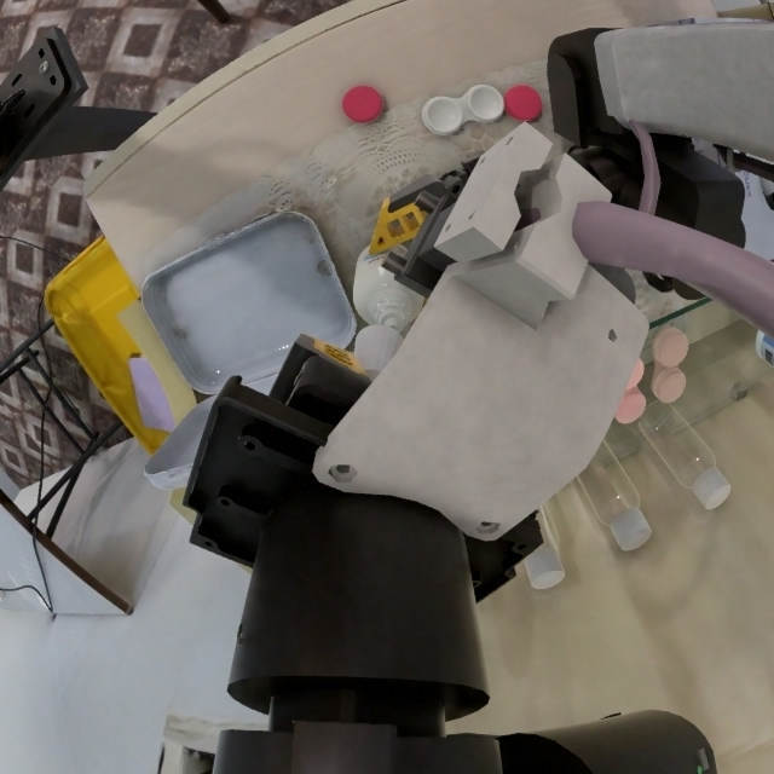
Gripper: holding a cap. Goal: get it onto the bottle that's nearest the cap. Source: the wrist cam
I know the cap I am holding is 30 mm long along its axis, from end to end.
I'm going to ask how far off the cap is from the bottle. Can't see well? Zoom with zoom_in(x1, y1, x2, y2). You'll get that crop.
zoom_in(310, 310, 440, 440)
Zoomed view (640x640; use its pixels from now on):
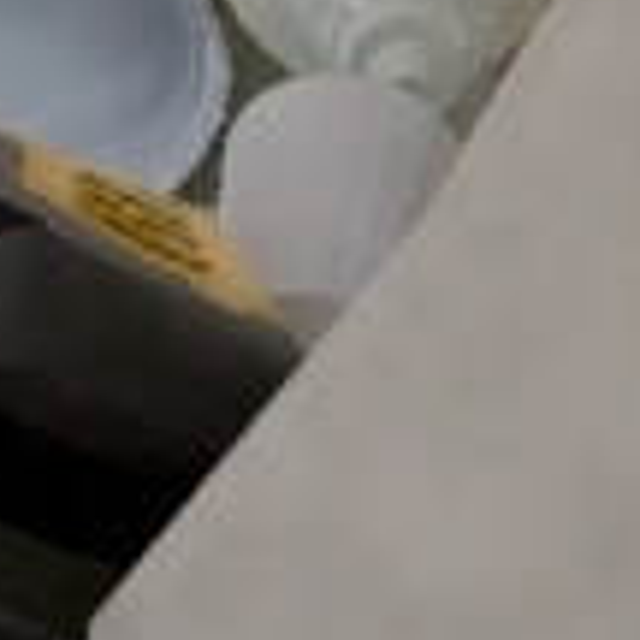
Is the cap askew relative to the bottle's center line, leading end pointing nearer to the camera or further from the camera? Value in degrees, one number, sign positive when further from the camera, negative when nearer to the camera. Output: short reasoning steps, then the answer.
Leading end at [345, 170]
20 mm back along its center line: [319, 300]
If it were straight, that would be at [348, 264]
The difference has a component of 37.1 px further from the camera
At about 9.38 px/mm, that's 37.1 / 9.38 = 4.0 mm
Its rear end leans asin(4.0 / 20) = 12° that way, so its leading end points nearer to the camera
=> -12
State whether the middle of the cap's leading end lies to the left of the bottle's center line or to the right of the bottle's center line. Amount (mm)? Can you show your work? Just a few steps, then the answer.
Leading end at [345, 170], bottle at [407, 97]
Gap along the axis ≈ 5.3 mm
Pushed straight on, it lands at [344, 148]
Its miss has a component of 66.2 px to the left
Scale that way ≈ 9.69 px/mm
Offset = 66.2 / 9.69 = 6.8 mm
=> left, 6.8 mm
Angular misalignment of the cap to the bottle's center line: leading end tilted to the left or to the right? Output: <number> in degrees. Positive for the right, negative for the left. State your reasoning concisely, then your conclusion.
Leading end at [345, 170]
20 mm back along its center line: [319, 300]
If it were straight, that would be at [348, 264]
The difference has a component of 31.9 px to the left
At about 10.72 px/mm, that's 31.9 / 10.72 = 3.0 mm
Its rear end leans asin(3.0 / 20) = 9° that way, so its leading end points to the right
=> 9
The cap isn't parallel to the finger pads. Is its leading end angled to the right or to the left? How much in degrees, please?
0°
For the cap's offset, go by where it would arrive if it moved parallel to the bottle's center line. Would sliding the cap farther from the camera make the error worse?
Yes
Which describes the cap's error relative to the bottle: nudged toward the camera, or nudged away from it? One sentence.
It's nudged away from the camera.
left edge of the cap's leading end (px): [225, 167]
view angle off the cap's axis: 38°
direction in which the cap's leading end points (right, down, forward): [0.11, -0.69, 0.72]
